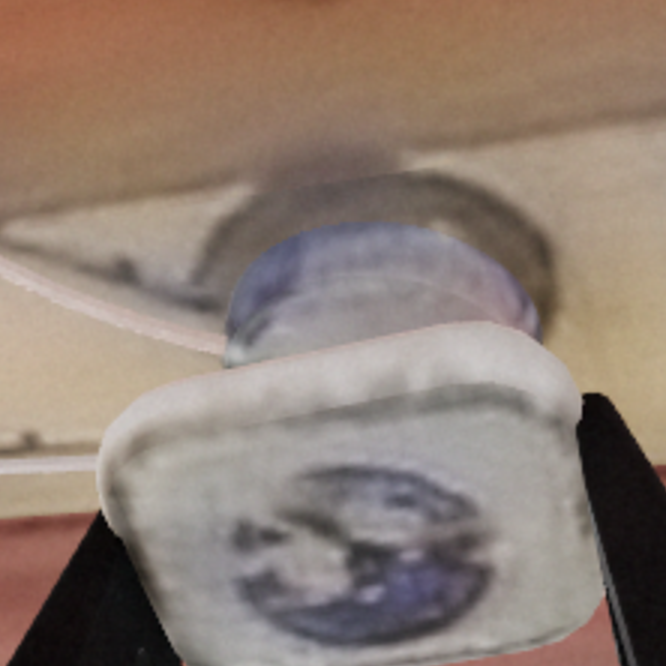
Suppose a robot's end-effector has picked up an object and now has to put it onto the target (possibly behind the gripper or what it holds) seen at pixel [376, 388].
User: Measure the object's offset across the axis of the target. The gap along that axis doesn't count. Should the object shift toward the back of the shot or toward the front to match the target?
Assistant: Toward the back

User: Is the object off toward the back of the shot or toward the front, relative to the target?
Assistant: Toward the front

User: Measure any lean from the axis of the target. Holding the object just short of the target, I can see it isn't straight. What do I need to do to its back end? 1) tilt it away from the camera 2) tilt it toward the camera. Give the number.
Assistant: 1

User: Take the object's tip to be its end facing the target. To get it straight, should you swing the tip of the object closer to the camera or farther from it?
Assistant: closer

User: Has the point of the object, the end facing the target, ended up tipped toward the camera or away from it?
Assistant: Away from it

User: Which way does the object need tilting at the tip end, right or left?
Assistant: Right

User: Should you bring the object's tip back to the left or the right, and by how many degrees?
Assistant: The right, 5°

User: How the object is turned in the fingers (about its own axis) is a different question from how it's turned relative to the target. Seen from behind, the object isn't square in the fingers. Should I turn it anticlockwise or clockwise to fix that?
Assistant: clockwise

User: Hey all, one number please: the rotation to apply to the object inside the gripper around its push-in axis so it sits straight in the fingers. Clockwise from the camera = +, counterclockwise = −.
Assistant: 2°

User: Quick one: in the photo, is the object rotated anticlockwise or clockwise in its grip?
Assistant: It's rotated anticlockwise in its grip.

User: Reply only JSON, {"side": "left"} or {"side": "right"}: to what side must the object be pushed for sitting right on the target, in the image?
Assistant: {"side": "right"}

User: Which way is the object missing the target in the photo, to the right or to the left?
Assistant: It's missing it to the left.
